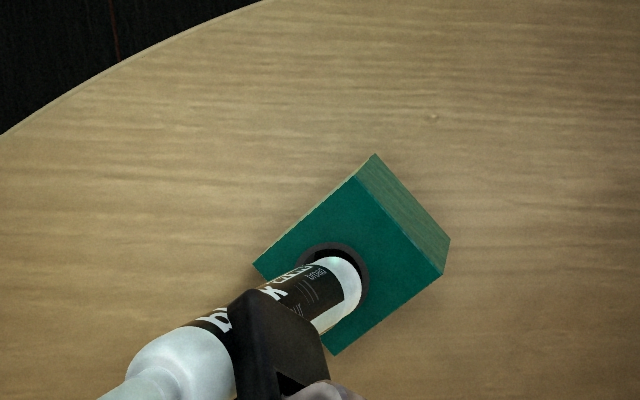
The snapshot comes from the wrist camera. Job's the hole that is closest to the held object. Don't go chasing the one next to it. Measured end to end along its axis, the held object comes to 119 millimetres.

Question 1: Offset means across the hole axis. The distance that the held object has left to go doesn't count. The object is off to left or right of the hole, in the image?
Right
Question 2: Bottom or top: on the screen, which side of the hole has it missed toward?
top
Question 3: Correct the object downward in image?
Yes
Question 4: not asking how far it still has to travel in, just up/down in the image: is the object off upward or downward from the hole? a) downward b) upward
b
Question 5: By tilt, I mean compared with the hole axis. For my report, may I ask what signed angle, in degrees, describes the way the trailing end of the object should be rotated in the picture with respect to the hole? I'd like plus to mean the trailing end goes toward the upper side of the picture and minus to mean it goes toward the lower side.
-9°
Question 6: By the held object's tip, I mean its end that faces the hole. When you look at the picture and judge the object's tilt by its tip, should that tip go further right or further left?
The tip should go further left.
